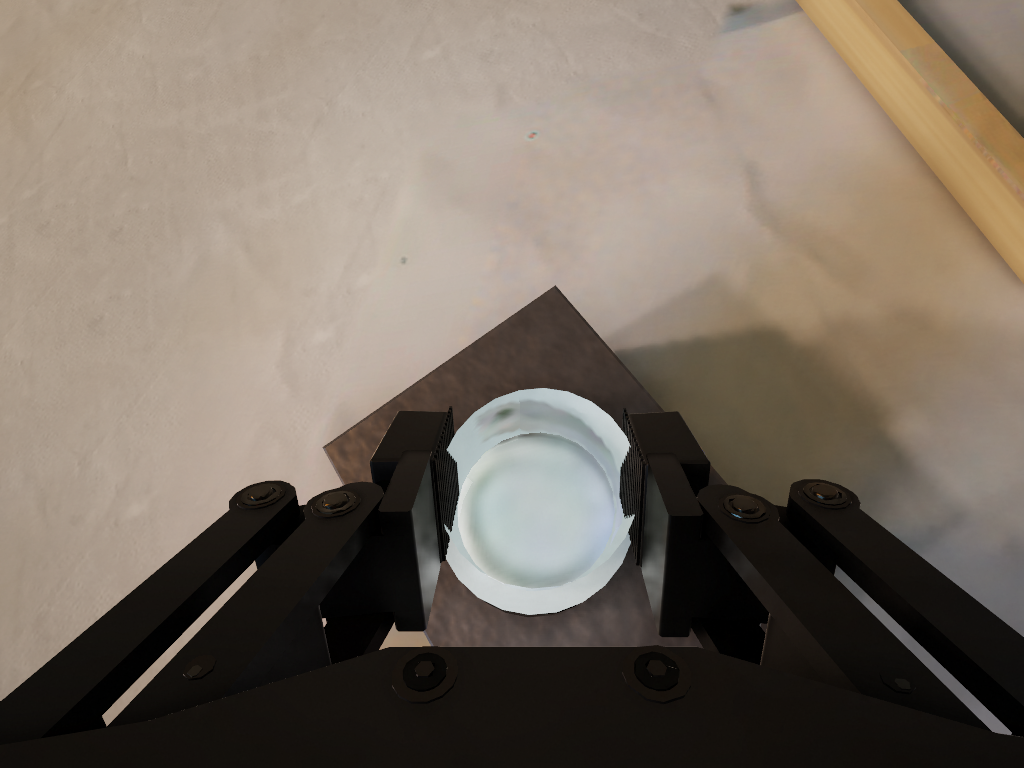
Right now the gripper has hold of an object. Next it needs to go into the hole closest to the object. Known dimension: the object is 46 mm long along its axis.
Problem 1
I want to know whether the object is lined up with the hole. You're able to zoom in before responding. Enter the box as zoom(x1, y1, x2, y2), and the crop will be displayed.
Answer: zoom(350, 400, 640, 690)
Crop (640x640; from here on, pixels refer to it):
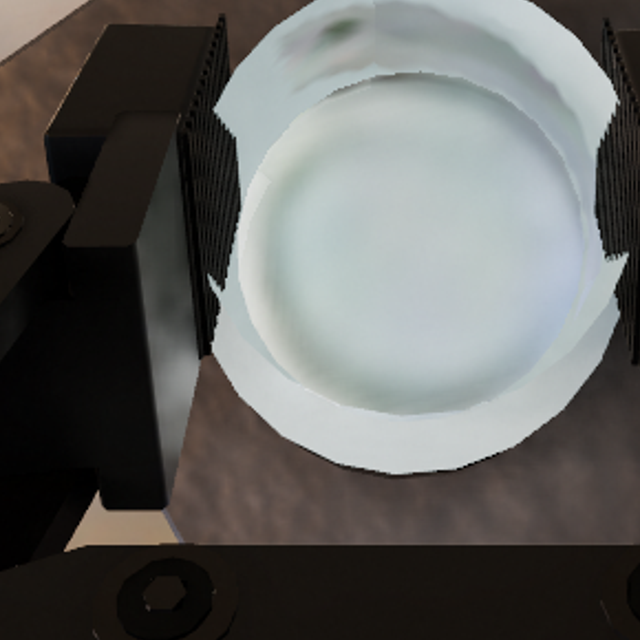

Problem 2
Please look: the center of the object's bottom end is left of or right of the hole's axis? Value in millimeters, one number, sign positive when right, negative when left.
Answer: 0.3

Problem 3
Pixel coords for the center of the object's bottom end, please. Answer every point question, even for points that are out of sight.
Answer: (407, 268)

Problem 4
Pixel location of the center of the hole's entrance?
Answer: (407, 272)

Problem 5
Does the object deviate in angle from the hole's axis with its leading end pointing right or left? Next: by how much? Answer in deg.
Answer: left, 8°

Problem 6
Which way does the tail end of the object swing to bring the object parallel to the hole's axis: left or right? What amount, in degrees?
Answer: left, 8°

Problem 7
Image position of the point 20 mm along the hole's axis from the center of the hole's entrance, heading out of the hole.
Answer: (377, 244)

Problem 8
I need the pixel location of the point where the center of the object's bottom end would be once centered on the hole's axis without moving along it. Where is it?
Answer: (403, 269)

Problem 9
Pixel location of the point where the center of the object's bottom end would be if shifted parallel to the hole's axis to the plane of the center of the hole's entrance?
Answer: (410, 271)

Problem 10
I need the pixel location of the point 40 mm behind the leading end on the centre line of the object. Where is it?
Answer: (408, 203)
